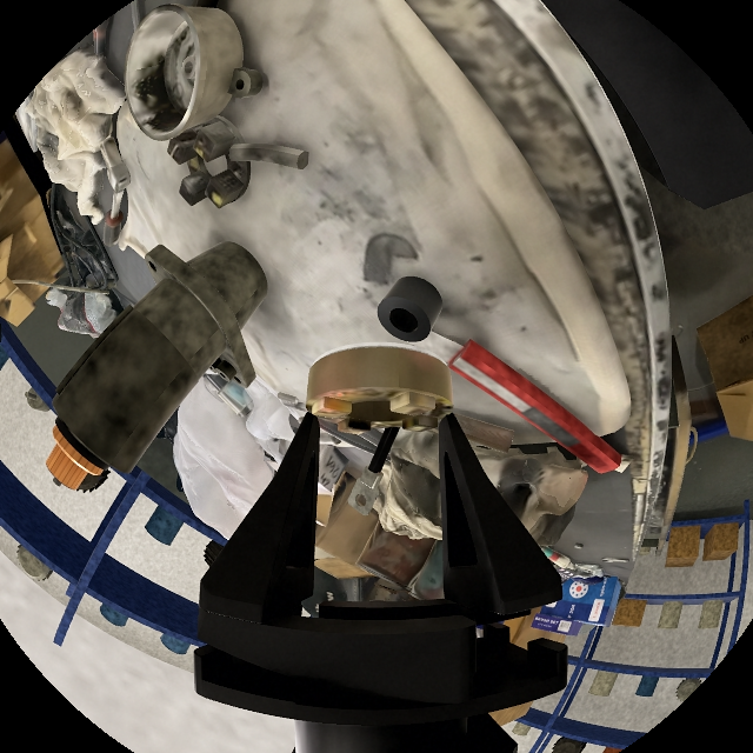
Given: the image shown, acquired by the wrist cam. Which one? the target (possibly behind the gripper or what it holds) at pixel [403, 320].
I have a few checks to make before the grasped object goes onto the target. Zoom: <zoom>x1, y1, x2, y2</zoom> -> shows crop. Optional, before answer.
<zoom>170, 210, 510, 550</zoom>
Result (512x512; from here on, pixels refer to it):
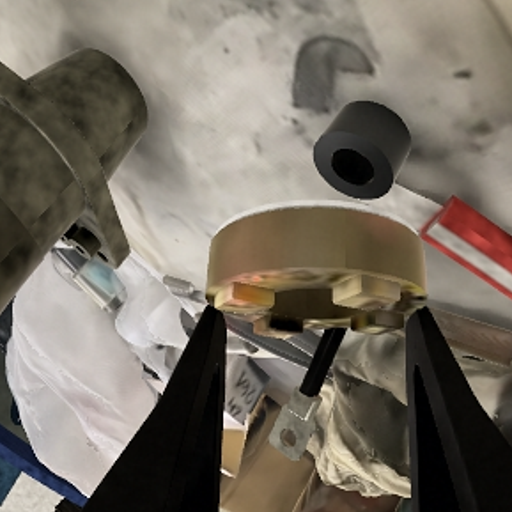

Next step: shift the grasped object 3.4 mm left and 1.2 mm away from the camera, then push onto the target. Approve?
Not yet. Swing the grasped object's tail end 28° left and 5° toward the camera, pivoting on its leading end. Then make that move, and guide it straight on.
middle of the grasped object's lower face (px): (317, 248)
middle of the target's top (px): (352, 167)
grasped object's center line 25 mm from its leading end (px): (315, 345)
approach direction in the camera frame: [0.45, -0.73, 0.51]
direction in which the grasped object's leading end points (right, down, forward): [0.01, -0.93, 0.38]
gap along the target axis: 31.0 mm
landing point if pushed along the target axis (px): (363, 171)
